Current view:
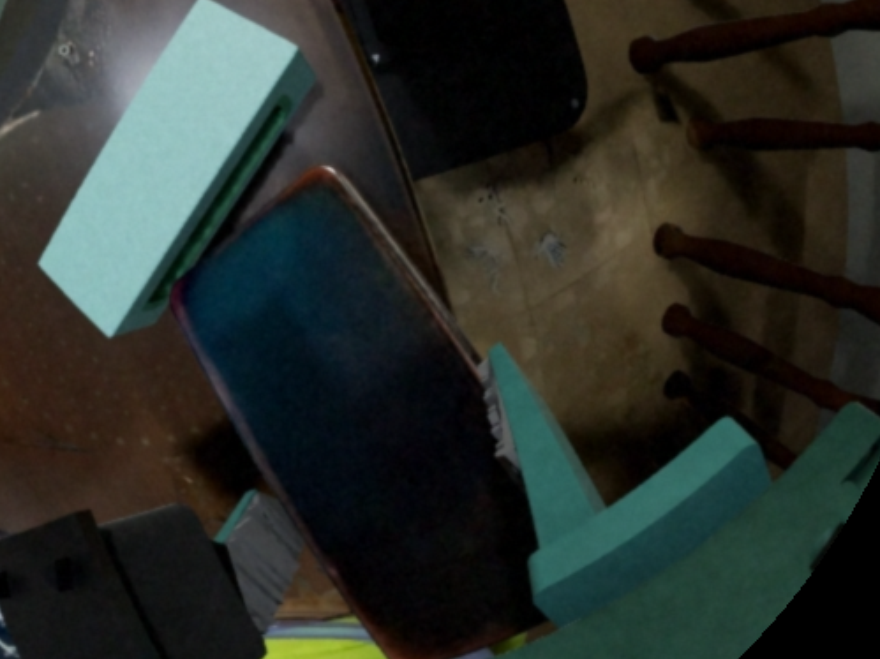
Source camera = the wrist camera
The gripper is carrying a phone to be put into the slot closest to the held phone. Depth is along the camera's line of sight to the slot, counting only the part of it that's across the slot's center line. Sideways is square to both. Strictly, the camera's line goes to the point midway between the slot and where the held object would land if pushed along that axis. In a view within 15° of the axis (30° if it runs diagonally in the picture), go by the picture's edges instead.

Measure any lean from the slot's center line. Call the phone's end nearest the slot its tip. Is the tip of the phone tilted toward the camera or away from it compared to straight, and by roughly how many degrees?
Away from the camera, 8°
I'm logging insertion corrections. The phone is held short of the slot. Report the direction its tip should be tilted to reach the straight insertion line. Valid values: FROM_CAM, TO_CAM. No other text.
TO_CAM
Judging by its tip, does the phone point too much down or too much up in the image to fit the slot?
up
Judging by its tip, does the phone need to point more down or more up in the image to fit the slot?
down
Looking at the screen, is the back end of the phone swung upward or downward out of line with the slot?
downward
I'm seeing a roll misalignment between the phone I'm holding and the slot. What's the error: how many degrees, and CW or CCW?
4° CCW
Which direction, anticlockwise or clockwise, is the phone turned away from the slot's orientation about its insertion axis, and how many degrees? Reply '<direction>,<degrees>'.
anticlockwise,4
